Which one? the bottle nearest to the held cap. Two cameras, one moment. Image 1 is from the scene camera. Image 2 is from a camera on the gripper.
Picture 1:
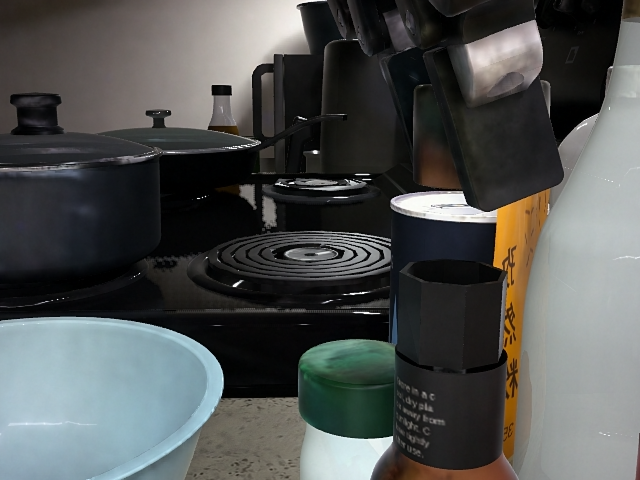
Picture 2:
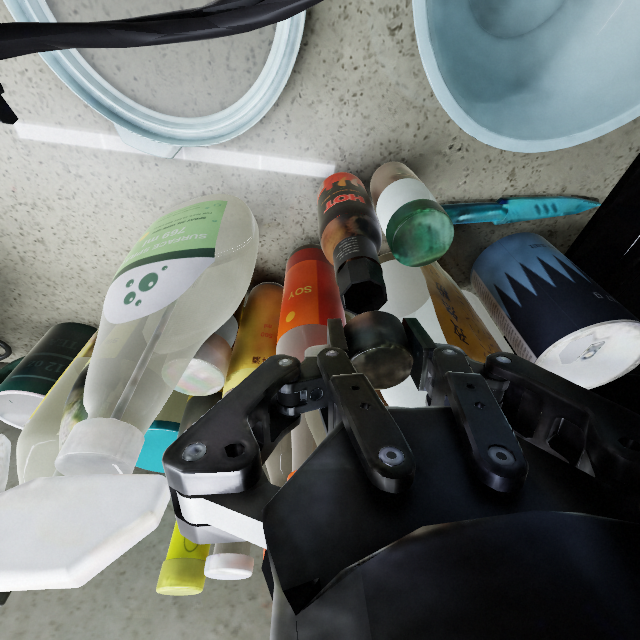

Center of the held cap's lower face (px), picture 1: [479, 181]
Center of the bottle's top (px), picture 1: [453, 271]
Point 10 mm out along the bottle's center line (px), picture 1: [454, 234]
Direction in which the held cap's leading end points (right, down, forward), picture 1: [0.02, 0.97, 0.23]
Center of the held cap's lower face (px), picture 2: [372, 334]
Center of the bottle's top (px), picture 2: [364, 298]
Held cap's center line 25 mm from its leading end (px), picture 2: [379, 370]
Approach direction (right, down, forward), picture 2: [-0.03, -0.67, 0.74]
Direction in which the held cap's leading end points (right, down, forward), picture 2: [-0.02, -0.65, 0.76]
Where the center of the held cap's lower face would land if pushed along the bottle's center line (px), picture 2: [366, 306]
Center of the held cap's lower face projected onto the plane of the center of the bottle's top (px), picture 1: [474, 268]
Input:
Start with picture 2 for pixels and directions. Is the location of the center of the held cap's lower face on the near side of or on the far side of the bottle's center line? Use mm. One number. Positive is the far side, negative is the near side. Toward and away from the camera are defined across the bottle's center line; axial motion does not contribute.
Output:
6.9
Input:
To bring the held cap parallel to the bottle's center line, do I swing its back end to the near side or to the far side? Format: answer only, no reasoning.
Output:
Far side
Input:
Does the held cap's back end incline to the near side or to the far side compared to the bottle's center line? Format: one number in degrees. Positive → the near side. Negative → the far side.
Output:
2
